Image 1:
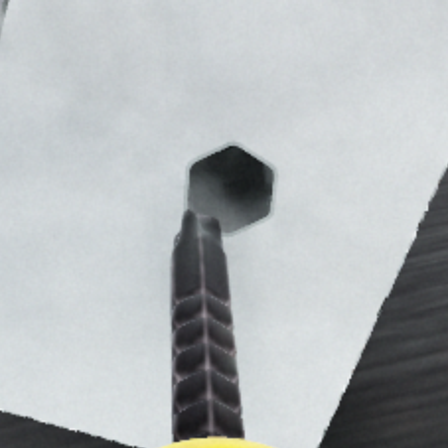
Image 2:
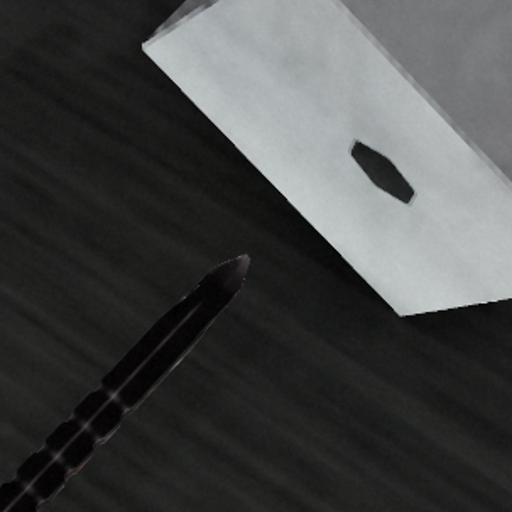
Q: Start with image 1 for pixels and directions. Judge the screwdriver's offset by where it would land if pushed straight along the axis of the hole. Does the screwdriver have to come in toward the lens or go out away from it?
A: out
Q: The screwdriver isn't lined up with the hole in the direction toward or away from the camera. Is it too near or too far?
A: Too near
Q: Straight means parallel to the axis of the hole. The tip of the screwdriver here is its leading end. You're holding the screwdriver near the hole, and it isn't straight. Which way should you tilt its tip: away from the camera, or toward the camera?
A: toward
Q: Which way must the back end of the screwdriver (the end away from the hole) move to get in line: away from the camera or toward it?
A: Away from the camera
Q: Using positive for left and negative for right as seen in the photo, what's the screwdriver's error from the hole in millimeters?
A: +4 mm
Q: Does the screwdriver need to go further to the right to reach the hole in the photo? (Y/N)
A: Y
